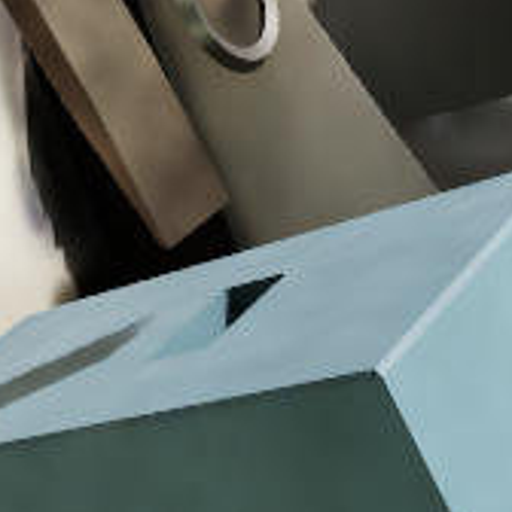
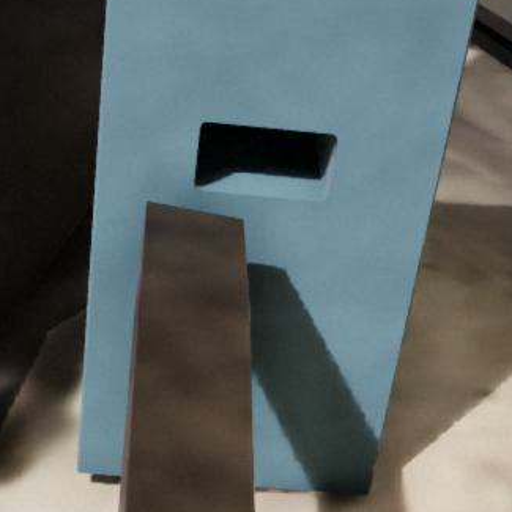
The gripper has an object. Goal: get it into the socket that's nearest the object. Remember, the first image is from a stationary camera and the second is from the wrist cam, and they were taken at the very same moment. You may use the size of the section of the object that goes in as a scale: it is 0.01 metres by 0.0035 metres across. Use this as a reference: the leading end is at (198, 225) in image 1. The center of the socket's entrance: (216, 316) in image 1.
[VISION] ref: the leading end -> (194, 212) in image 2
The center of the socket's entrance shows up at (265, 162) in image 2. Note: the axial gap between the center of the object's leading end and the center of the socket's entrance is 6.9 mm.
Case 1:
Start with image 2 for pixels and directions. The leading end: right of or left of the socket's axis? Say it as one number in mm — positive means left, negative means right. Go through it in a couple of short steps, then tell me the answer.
Leading end at (194, 212), socket at (265, 162)
Gap along the axis ≈ 6.9 mm
Pushed straight in, it lands at (195, 182)
Its miss has a component of 70.4 px left
Scale that way ≈ 9.45 px/mm
Offset = 70.4 / 9.45 = 7.4 mm
So: 7.4

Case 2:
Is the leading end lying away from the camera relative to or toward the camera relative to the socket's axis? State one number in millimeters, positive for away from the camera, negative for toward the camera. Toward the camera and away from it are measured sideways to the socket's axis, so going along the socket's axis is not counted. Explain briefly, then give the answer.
Image 2: leading end at (194, 212), socket at (265, 162)
Image 1: leading end at (198, 225), socket at (216, 316)
Let g be the gap along the axis, d the offset away from image 2's camera, and s the offset to the right in image 2
s ≈ -7.5 mm
In image 2 it looks 4.3 mm out along the axis: 0.42 g + 0.91 d + 0.06 s = 4.3
In image 1 it looks 8.6 mm out along the axis: 0.97 g + 0.14 d - 0.21 s = 8.6
Solving: g = 7.0 mm, d = 2.0 mm
So: 2.0

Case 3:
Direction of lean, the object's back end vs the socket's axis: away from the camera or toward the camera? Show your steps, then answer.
If it were straight, the object would be seen about 27° from end-on
It's seen about 32° from end-on
Its back end leans 32 - 27 = 5° away from the camera, so its leading end points toward the camera
So: Away

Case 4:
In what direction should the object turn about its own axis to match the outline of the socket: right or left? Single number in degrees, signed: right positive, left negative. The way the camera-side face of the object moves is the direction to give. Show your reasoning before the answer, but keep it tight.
Across its leading end, its midline runs from (146, 203) to (242, 221)
Matched to the socket, that would run from (145, 208) to (243, 217)
So it's rolled about 6° right
So: -6

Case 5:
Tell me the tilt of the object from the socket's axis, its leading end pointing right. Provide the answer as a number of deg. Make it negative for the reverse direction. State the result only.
1

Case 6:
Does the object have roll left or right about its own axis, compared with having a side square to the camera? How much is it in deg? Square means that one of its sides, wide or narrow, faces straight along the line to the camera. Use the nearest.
Right, 10°
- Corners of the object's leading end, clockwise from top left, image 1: (163, 251), (226, 202), (231, 199), (169, 249)
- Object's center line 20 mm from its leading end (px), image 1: (89, 45)
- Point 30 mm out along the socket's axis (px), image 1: (62, 25)
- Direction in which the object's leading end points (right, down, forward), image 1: [0.53, 0.84, 0.14]
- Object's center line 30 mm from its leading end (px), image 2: (189, 406)
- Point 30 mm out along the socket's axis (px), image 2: (280, 312)
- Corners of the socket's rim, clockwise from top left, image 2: (200, 121), (338, 134), (326, 202), (193, 189)
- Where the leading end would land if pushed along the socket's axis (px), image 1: (231, 287)

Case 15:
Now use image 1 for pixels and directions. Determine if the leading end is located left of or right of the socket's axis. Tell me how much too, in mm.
Right, 2.4 mm

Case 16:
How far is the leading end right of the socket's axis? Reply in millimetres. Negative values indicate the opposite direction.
2.4
